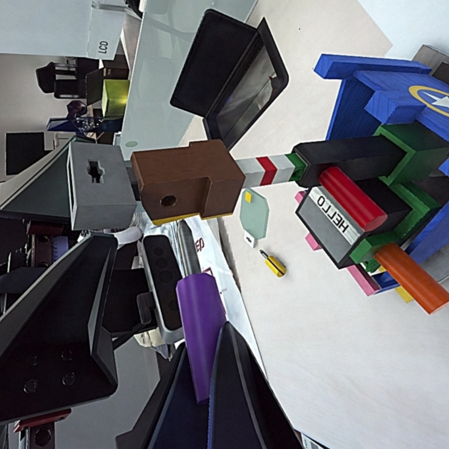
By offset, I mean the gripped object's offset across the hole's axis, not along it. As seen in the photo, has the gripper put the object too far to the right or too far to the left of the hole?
It has put it too far to the right.
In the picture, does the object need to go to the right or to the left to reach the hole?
It needs to go to the left.
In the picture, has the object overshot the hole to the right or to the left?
It has overshot to the right.
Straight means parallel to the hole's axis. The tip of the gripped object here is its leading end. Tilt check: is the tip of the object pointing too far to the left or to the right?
right
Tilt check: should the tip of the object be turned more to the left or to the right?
left
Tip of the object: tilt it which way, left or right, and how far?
8° to the left
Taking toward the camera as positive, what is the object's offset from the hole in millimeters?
-3.5 mm
